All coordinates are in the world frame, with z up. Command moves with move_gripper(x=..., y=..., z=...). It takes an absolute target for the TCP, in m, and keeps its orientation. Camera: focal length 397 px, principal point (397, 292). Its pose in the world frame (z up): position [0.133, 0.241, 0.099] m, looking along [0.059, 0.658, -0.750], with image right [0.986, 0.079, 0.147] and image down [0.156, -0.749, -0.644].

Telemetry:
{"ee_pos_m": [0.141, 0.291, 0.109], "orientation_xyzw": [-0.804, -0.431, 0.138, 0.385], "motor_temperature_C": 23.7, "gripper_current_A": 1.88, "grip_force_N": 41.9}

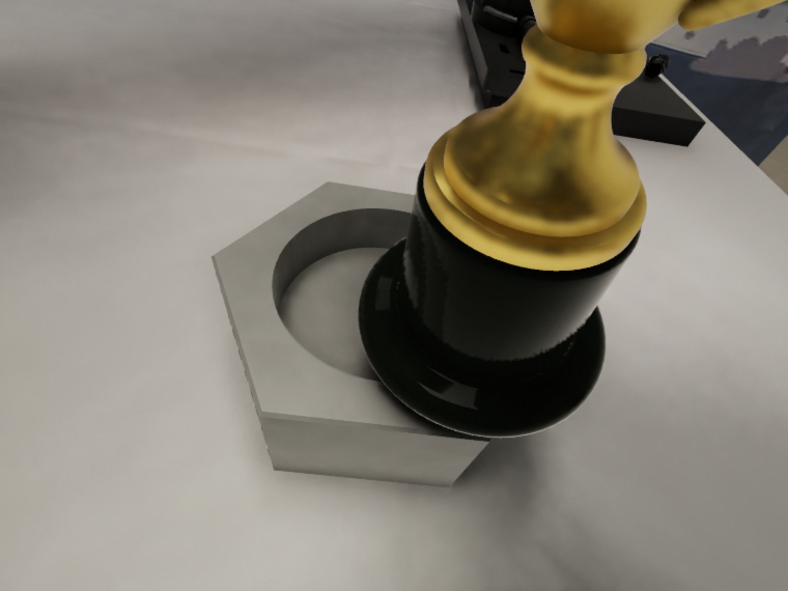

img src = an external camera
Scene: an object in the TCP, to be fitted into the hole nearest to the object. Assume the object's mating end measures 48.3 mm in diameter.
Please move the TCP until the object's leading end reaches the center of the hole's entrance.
move_gripper(x=0.123, y=0.304, z=0.101)
